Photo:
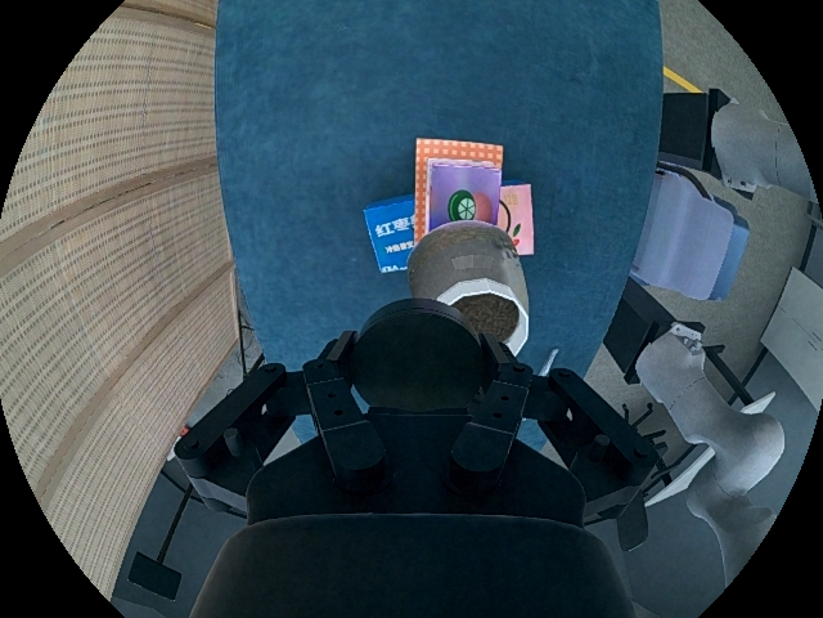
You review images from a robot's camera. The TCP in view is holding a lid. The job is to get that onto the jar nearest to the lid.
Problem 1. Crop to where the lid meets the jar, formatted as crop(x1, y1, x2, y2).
crop(290, 150, 660, 520)
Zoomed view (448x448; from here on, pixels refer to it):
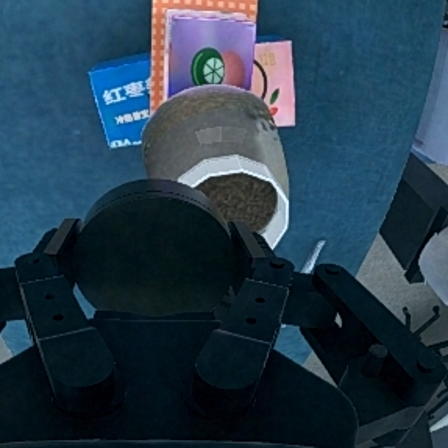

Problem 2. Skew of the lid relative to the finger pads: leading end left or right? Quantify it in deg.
0.2° right

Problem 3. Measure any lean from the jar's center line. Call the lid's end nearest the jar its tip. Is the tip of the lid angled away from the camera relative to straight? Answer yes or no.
yes

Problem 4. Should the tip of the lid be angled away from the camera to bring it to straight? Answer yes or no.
no

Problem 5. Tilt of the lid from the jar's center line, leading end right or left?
left
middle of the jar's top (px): x=230, y=224
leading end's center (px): x=154, y=248
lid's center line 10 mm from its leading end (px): x=154, y=262
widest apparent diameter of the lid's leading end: 150 px
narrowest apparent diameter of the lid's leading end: 126 px
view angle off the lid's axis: 33.0°
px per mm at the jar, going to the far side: 1.7
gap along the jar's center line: 14.6 mm
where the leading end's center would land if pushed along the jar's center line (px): x=154, y=227
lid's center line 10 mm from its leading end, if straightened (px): x=153, y=264
